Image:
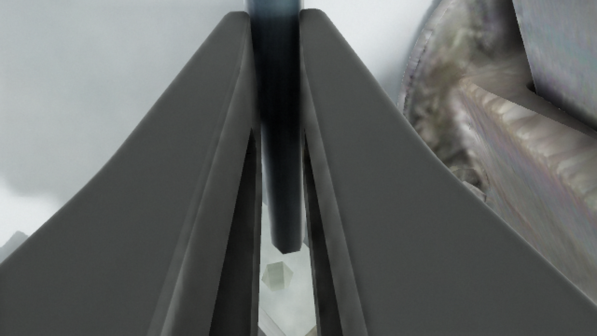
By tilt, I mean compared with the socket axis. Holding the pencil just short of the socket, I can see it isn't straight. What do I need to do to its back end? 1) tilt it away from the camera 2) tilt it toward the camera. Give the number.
2

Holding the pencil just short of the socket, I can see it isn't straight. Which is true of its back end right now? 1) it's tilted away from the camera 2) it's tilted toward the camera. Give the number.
1

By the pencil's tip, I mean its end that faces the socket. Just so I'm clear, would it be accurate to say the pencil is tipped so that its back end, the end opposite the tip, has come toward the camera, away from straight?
No

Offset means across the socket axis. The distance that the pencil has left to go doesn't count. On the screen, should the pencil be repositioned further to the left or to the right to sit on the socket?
It should be repositioned further to the left.

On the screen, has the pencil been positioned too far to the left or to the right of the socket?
It has been positioned too far to the right.
